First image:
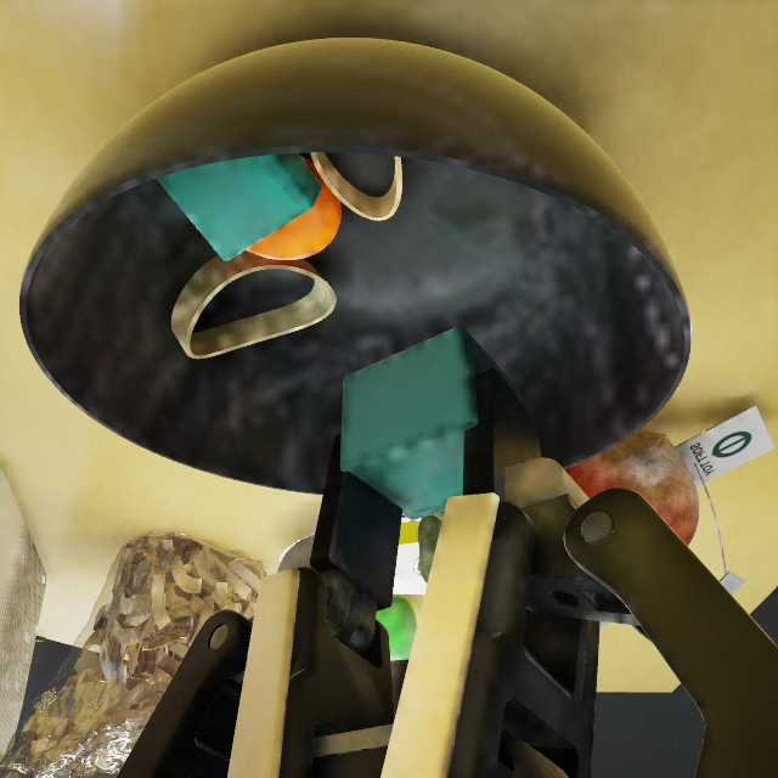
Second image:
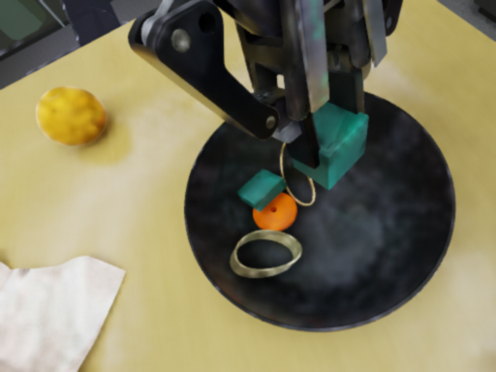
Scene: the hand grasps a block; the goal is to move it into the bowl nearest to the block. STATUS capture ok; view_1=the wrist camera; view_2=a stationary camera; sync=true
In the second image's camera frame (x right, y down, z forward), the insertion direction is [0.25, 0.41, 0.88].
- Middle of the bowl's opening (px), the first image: [357, 388]
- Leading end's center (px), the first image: [431, 382]
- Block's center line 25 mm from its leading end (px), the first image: [432, 466]
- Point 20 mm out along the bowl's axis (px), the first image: [353, 455]
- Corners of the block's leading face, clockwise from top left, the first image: [339, 376], [461, 321], [523, 387], [407, 431]
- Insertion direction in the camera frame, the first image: [0.03, -0.87, 0.49]
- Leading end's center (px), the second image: [328, 160]
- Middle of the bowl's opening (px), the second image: [302, 186]
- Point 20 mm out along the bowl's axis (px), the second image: [300, 172]
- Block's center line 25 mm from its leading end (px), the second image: [326, 134]
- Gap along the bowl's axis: 4.2 mm
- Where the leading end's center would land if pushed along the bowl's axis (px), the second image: [328, 163]
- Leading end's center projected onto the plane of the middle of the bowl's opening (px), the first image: [431, 368]
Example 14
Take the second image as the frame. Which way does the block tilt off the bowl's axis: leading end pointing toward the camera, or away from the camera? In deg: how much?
Toward, 8 deg
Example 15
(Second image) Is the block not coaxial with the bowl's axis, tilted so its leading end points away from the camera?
No
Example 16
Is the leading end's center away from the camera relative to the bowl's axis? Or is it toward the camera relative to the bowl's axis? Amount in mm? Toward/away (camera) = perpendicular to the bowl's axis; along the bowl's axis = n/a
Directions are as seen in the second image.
Away, 15.5 mm
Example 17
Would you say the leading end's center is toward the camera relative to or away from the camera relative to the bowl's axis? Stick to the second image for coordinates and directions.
Away
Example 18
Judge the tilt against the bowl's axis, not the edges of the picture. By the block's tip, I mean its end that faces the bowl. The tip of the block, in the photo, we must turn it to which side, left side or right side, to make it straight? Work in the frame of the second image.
left
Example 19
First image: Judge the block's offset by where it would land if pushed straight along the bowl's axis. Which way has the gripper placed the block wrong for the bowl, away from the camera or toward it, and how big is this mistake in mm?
Toward the camera, 12.1 mm.
